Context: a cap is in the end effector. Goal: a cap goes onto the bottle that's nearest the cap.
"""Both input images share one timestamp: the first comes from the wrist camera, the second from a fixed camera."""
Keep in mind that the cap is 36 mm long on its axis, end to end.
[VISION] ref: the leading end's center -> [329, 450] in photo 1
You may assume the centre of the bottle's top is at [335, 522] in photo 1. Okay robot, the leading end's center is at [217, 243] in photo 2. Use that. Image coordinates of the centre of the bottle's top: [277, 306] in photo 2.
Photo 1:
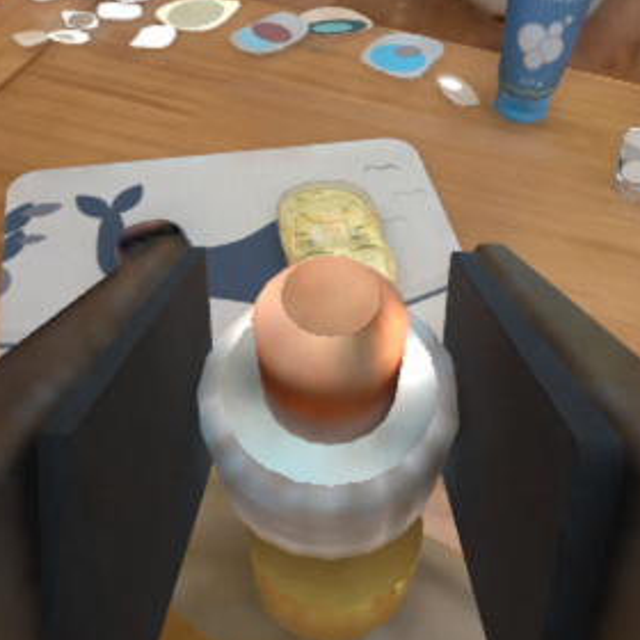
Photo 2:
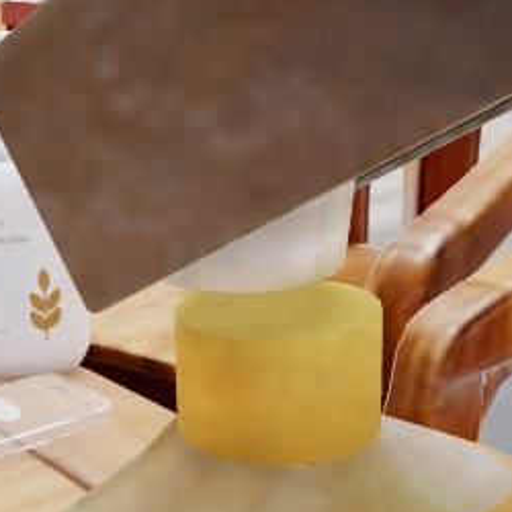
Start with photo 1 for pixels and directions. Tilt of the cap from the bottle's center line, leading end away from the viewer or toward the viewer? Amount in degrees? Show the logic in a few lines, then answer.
Leading end at [329, 450]
30 mm back along its center line: [330, 331]
If it were straight, that would be at [335, 300]
The difference has a component of 29.4 px toward the viewer
At about 7.24 px/mm, that's 29.4 / 7.24 = 4.1 mm
Its tail end leans asin(4.1 / 30) = 8° that way, so its leading end points away from the viewer
Answer: Away, 8 degrees
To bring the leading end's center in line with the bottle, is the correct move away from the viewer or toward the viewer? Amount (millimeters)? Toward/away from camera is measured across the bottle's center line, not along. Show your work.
Photo 1: leading end at [329, 450], bottle at [335, 522]
Photo 2: leading end at [217, 243], bottle at [277, 306]
Let g be the gap along the axis, d the offset away from photo 1's camera, and s the offset to the right in photo 1
s ≈ -1.4 mm
In photo 1 it looks 9.9 mm out along the axis: 0.43 g + 0.9 d + 0.01 s = 9.9
In photo 2 it looks 7.7 mm out along the axis: 0.95 g + 0.16 d + 0.26 s = 7.7
Solving: g = 7.2 mm, d = 7.6 mm
Answer: Toward, 7.6 mm
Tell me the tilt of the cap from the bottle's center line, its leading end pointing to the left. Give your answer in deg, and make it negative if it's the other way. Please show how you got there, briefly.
Leading end at [329, 450]
30 mm back along its center line: [330, 331]
If it were straight, that would be at [335, 300]
The difference has a component of 3.2 px to the left
At about 9.72 px/mm, that's 3.2 / 9.72 = 0.3 mm
Its tail end leans asin(0.3 / 30) = 1° that way, so its leading end points to the right
Answer: -1
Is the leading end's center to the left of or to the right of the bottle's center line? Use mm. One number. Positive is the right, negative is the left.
-1.4
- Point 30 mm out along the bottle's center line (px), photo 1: [343, 399]
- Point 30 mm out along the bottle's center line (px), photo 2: [273, 51]
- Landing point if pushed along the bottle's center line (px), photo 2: [219, 300]
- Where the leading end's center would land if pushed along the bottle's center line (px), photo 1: [328, 475]
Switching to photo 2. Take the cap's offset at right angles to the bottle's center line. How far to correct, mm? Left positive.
-7.1 mm
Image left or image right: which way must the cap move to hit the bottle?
Image right
